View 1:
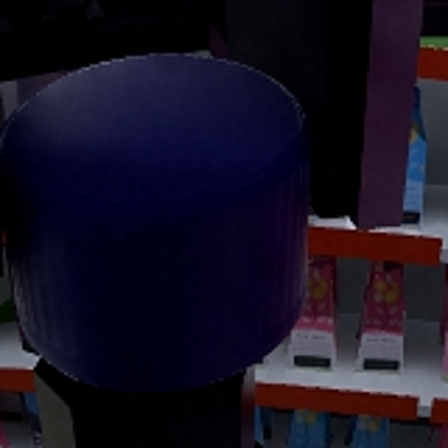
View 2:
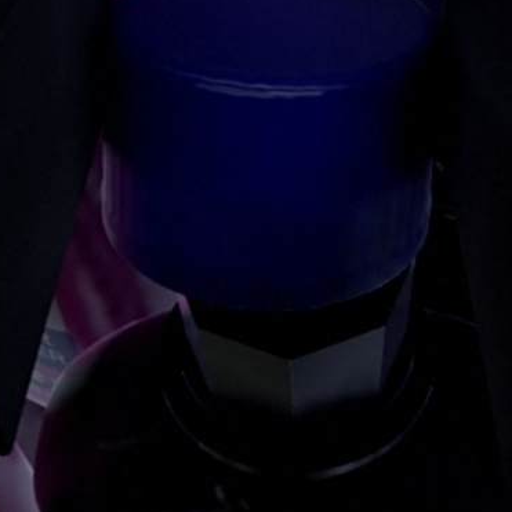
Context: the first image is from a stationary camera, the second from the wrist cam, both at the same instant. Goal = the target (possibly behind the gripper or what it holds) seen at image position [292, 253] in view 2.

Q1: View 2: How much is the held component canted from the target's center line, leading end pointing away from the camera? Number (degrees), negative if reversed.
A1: -16

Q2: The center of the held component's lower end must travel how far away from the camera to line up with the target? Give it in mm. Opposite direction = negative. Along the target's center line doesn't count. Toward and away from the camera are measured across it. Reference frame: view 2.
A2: 0.3
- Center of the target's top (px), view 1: (145, 354)
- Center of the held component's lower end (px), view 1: (161, 285)
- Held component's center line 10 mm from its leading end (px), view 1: (155, 204)
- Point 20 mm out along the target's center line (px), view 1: (135, 167)
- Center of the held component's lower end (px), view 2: (265, 209)
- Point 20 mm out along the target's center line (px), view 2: (285, 103)
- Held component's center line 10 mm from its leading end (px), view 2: (269, 110)
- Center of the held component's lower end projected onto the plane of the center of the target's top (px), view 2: (269, 258)
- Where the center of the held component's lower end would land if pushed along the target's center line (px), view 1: (164, 349)

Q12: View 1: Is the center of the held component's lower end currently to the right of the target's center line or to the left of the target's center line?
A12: Right
